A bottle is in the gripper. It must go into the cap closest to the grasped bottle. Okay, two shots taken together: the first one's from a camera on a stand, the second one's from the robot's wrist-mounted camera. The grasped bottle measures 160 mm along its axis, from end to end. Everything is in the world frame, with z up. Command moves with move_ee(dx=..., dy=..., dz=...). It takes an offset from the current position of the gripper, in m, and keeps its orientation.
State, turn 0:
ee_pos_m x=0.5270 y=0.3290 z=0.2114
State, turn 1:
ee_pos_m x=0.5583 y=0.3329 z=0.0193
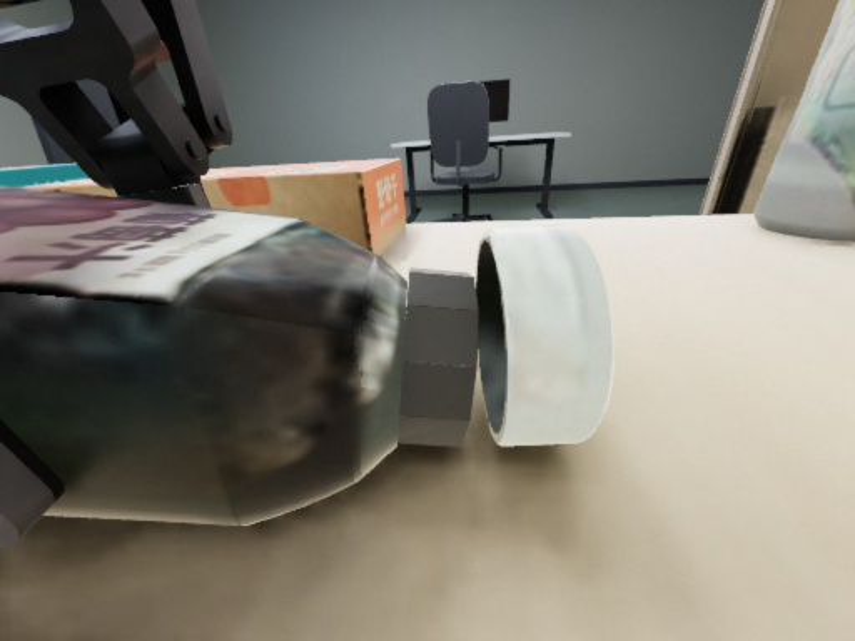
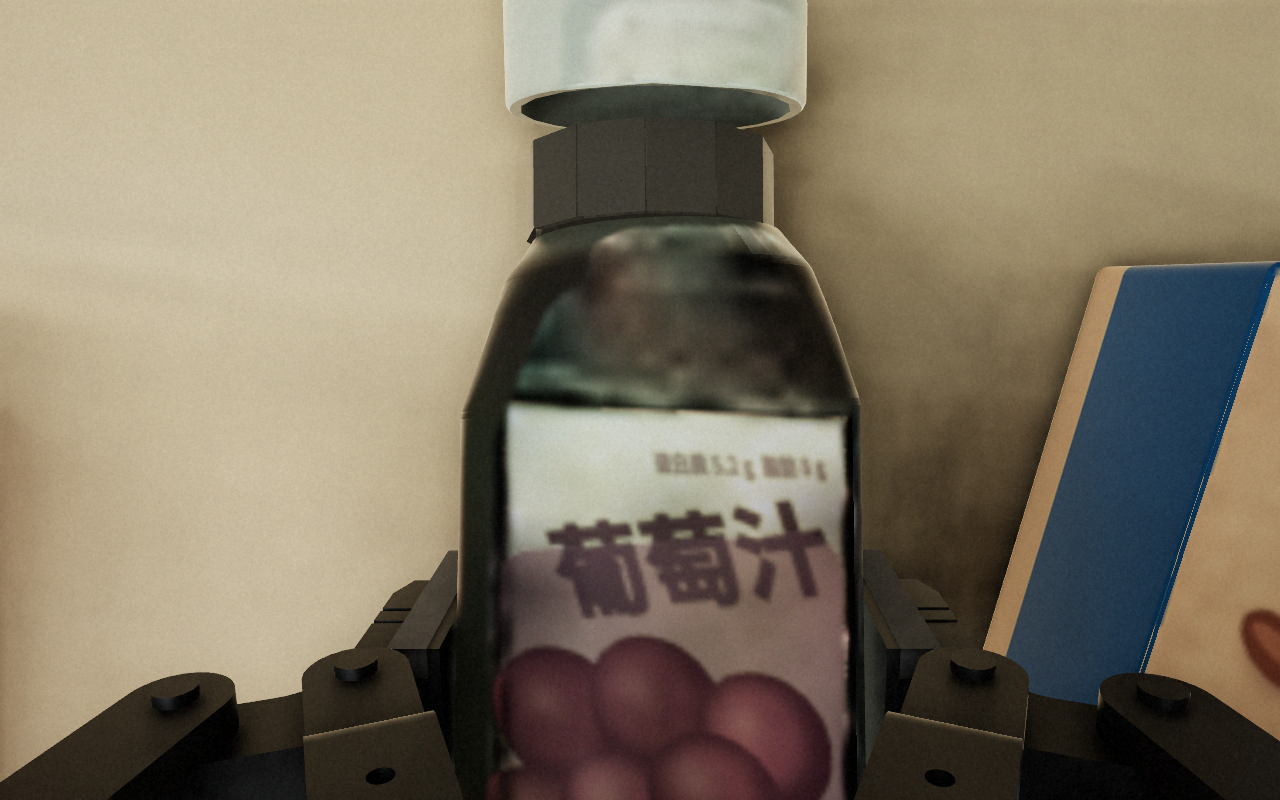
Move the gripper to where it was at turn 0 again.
move_ee(dx=-0.0313, dy=-0.0039, dz=0.1921)
